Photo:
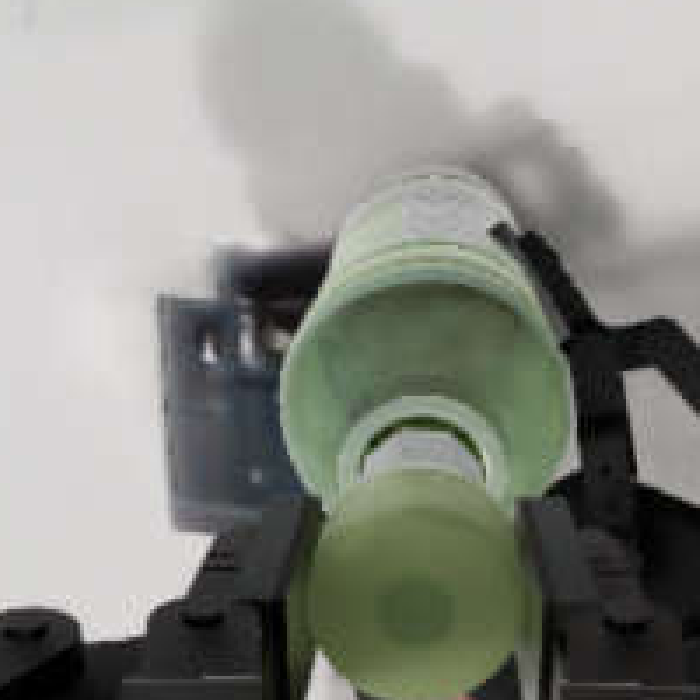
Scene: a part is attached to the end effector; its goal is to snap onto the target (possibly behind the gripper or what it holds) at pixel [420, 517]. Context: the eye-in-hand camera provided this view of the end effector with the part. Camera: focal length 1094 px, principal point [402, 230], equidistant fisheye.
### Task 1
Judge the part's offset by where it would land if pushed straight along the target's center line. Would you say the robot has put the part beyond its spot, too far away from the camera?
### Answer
No
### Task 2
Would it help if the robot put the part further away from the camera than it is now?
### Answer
Yes
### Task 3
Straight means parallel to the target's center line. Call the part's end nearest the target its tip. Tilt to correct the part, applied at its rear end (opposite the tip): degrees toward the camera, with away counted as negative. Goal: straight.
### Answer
-8°
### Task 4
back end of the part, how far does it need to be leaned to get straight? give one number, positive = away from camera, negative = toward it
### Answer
+8°
